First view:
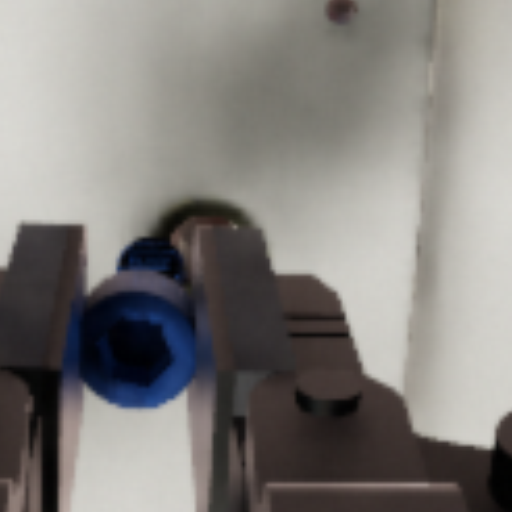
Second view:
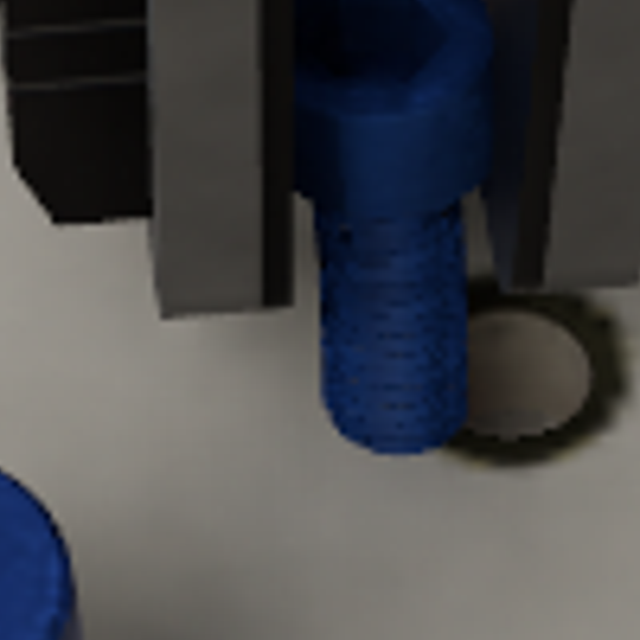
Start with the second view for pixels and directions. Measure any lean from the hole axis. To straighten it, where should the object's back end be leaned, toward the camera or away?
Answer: It should be leaned toward the camera.
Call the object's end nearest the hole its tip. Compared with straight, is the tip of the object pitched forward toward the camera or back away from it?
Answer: The tip is pitched forward toward the camera.
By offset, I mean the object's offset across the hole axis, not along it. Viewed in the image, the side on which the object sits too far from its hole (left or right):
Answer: Left
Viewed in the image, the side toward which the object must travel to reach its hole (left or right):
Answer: Right
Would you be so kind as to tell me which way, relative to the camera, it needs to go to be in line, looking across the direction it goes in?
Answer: Away from the camera
